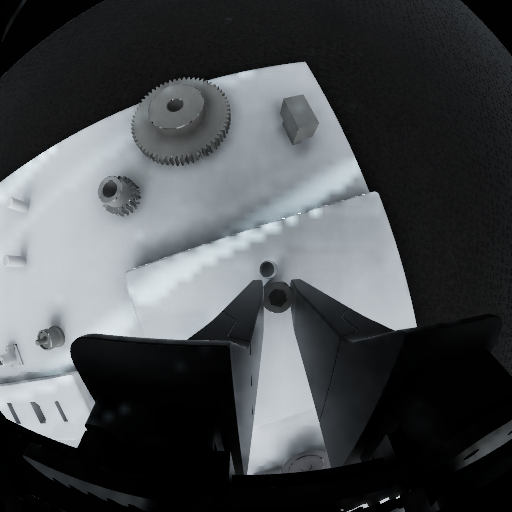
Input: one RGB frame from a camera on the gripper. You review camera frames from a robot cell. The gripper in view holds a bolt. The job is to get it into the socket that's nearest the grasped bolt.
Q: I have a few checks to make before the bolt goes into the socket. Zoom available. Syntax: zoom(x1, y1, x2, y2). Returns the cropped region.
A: zoom(220, 230, 320, 330)
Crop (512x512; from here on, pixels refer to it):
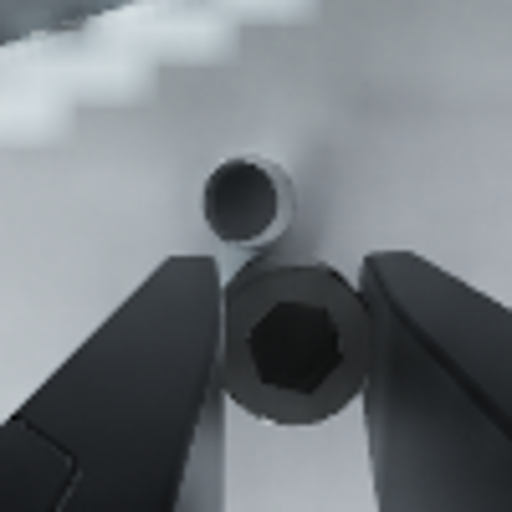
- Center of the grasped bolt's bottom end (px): [270, 295]
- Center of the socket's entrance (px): [249, 200]
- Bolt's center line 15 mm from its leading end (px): [282, 319]
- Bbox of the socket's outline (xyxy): [203, 154, 294, 246]
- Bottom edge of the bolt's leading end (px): [270, 336]
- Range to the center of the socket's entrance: 13.3 cm
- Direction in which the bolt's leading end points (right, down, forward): [0.00, -0.02, 1.00]
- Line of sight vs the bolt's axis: 9°
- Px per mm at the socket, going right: 10.1
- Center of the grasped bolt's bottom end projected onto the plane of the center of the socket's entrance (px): [269, 294]
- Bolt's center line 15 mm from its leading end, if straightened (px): [289, 305]

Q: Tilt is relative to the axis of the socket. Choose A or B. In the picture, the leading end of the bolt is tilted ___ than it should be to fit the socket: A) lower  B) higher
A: B

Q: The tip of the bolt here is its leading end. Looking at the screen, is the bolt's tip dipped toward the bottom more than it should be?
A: No

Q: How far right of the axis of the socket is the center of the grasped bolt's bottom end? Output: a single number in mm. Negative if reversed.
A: 2.0

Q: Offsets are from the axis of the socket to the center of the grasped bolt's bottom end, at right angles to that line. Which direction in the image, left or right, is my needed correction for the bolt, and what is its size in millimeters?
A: Left, 2.0 mm

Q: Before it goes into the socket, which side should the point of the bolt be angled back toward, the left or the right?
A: It should be angled back toward the left.

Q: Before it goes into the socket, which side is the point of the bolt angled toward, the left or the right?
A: It's angled toward the right.

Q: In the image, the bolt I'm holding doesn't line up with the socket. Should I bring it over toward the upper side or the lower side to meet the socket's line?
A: upper

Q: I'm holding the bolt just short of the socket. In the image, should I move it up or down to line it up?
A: up
